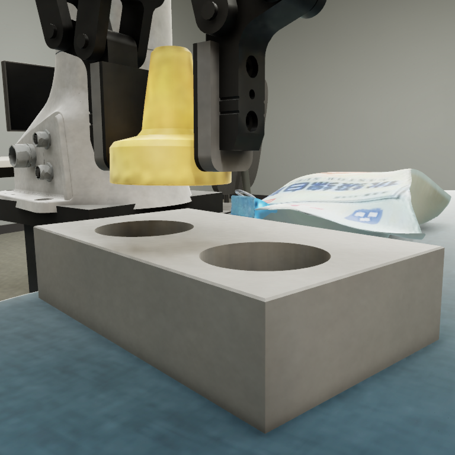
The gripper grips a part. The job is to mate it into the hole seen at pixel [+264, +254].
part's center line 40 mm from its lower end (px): (167, 64)
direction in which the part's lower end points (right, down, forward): [0.01, 0.99, 0.15]
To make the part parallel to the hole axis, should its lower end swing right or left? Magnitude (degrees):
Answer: 0°
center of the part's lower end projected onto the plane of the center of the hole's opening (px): (173, 247)
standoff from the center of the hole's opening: 22.7 mm
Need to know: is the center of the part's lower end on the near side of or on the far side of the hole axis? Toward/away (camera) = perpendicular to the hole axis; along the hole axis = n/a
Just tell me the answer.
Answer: far side
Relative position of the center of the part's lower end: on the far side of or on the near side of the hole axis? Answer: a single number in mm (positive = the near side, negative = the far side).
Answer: -13.3
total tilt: 1°
